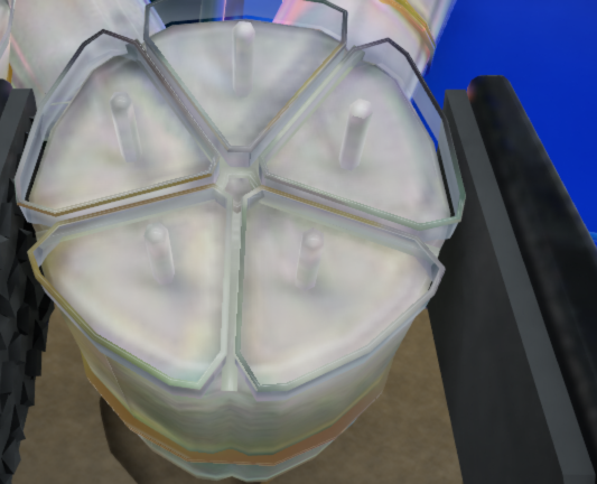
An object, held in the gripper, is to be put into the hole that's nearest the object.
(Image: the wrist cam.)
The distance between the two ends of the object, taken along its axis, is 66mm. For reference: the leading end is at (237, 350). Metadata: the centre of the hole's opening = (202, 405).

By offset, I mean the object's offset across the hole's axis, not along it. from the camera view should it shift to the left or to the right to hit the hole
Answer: to the right
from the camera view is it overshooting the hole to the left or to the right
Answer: to the left
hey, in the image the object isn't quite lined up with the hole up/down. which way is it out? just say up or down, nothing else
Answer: down
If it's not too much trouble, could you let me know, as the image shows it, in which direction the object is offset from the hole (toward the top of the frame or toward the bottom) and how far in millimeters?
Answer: Toward the bottom of the frame, 3.3 mm
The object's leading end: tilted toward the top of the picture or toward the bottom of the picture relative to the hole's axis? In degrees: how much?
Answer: 0 degrees
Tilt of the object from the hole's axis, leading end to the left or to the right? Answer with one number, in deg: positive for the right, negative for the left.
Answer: +14
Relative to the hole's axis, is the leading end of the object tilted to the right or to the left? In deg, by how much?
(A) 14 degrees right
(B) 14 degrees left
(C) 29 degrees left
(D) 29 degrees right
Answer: A
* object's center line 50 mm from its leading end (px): (238, 211)
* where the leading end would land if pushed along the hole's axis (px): (171, 420)
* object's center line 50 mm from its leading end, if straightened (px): (361, 217)
